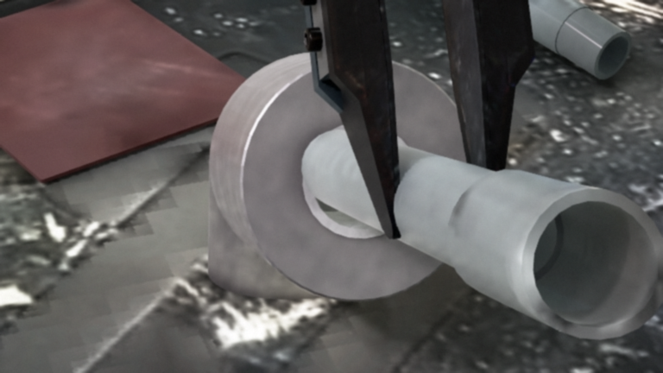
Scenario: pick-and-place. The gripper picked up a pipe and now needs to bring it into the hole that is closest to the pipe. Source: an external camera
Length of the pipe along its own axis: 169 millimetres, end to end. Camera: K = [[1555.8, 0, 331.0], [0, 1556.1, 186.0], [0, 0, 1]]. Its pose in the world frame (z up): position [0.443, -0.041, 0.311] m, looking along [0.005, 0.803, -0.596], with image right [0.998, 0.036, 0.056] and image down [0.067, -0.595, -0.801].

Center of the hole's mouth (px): (361, 180)
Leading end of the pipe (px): (340, 167)
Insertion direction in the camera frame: [-0.23, -0.11, 0.97]
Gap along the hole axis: 0.22 cm
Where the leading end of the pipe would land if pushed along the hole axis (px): (338, 167)

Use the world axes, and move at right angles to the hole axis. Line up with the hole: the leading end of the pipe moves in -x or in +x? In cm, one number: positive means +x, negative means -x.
0.64

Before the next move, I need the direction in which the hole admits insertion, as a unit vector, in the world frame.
[-0.23, 0.83, -0.50]

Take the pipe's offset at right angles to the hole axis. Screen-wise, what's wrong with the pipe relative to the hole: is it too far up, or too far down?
It's too far up on the screen.

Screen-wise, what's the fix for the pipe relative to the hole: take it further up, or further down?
Take it further down on the screen.

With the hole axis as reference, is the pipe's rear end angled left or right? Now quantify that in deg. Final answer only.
1° right

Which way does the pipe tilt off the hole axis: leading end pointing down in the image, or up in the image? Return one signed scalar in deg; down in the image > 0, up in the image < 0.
0

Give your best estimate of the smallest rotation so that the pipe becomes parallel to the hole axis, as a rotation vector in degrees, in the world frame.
[0, 0, -1]
